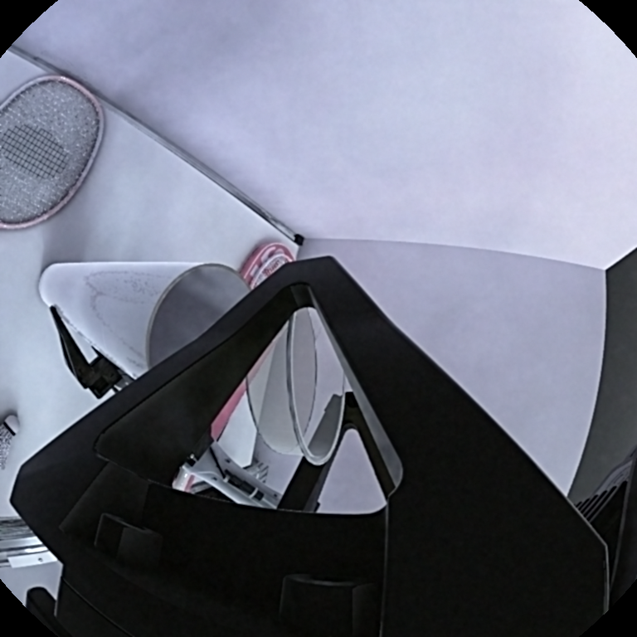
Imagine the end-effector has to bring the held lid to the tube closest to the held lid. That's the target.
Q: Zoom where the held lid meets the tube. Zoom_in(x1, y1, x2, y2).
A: zoom_in(40, 200, 360, 520)
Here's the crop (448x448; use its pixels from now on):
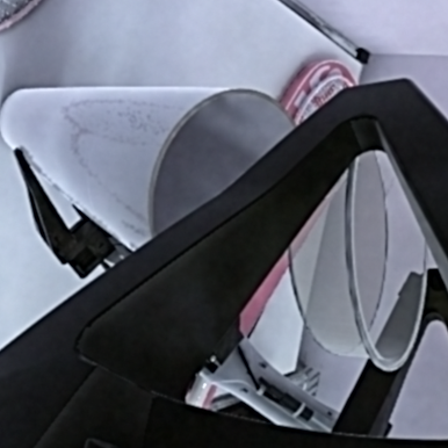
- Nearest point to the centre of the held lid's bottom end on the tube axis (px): (349, 227)
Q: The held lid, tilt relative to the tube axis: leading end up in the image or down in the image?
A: Down
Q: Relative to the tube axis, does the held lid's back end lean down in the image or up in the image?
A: Up
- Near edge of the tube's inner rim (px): (158, 168)
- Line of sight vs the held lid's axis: 68°
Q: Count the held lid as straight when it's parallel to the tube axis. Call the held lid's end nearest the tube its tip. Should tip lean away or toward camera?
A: away
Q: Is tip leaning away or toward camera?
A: toward
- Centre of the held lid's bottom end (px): (350, 230)
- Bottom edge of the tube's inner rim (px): (216, 292)
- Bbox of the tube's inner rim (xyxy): [153, 94, 305, 292]
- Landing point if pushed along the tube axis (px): (242, 198)
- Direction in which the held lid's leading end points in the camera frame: [-0.96, 0.06, 0.27]
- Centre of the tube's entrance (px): (241, 196)
